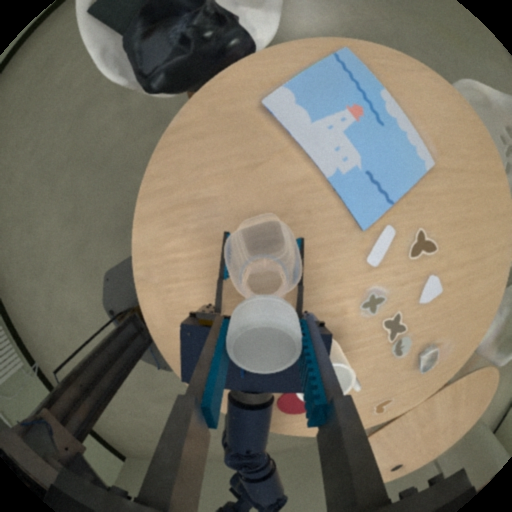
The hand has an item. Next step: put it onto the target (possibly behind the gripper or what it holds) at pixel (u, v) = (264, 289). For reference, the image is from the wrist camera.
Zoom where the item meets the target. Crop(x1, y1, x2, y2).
crop(160, 230, 320, 390)
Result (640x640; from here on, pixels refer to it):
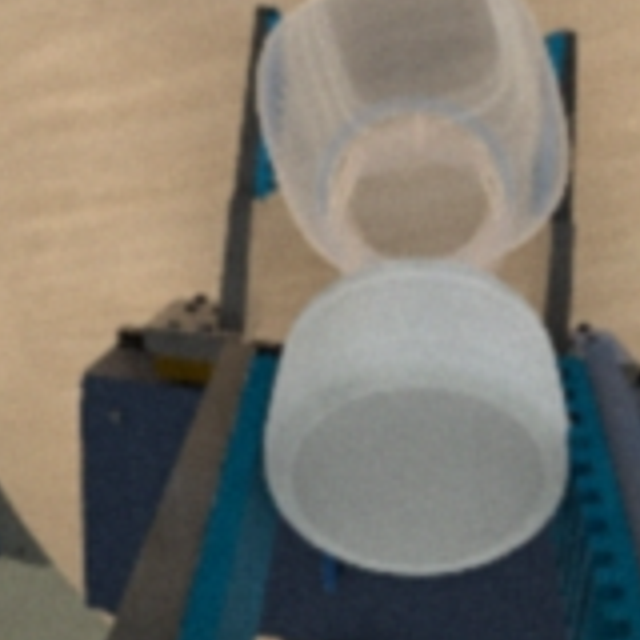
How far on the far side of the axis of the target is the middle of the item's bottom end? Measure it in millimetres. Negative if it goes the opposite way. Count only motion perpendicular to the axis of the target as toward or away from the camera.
7.4
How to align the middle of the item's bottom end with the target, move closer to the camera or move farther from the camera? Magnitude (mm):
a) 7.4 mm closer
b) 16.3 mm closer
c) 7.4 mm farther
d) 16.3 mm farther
a
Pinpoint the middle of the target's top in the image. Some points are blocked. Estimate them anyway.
(418, 236)
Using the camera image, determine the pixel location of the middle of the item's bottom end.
(417, 363)
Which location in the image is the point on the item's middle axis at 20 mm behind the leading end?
(417, 474)
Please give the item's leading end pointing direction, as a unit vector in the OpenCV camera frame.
[0.03, -0.33, 0.94]
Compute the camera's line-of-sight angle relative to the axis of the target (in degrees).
22 degrees
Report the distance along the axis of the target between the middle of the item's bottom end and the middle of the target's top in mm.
23.7 mm
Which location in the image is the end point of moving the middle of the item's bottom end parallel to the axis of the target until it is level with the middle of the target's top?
(417, 283)
